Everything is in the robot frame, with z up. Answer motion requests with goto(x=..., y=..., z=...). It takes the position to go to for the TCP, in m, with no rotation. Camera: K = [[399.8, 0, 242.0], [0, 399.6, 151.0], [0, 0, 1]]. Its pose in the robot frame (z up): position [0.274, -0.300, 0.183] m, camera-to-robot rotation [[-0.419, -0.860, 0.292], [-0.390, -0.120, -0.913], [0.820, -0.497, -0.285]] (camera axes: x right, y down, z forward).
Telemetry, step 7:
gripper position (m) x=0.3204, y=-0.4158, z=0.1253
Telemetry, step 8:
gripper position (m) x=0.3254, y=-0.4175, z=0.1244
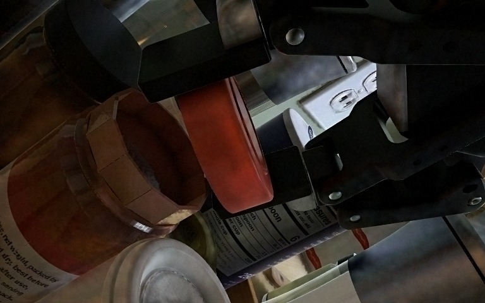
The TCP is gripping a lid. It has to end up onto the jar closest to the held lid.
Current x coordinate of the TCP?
0.3254
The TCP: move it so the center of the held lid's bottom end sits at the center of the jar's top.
goto(x=0.3287, y=-0.4135, z=0.1102)
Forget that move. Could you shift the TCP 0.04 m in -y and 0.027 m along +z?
goto(x=0.3254, y=-0.4575, z=0.1514)
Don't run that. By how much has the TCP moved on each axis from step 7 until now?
x=0.0050, y=-0.0017, z=-0.0009
